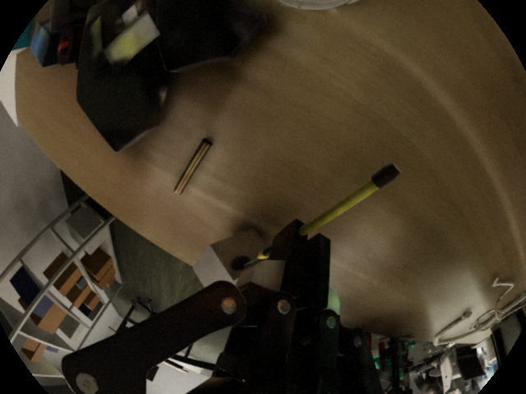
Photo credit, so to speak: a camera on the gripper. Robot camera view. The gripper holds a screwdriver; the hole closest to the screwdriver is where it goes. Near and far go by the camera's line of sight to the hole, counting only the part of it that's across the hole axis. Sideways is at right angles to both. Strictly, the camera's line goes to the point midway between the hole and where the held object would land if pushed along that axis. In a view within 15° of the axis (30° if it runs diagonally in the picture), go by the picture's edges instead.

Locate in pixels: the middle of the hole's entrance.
(240, 263)
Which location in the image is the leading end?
(242, 265)
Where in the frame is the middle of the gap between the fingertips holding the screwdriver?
(301, 237)
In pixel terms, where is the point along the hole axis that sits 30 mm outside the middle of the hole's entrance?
(262, 243)
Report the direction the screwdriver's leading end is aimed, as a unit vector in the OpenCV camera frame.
[-0.51, 0.51, 0.69]
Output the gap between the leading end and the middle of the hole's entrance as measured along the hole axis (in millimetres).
6.6
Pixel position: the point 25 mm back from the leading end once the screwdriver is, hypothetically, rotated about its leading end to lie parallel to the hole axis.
(261, 249)
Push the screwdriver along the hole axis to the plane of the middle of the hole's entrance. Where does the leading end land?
(238, 269)
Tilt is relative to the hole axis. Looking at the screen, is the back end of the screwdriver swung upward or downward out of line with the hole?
downward
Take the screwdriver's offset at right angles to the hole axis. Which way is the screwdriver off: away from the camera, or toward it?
toward
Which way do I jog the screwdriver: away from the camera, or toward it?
away
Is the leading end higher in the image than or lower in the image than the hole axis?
Lower
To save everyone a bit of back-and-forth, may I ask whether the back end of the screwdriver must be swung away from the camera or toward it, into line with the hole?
Away
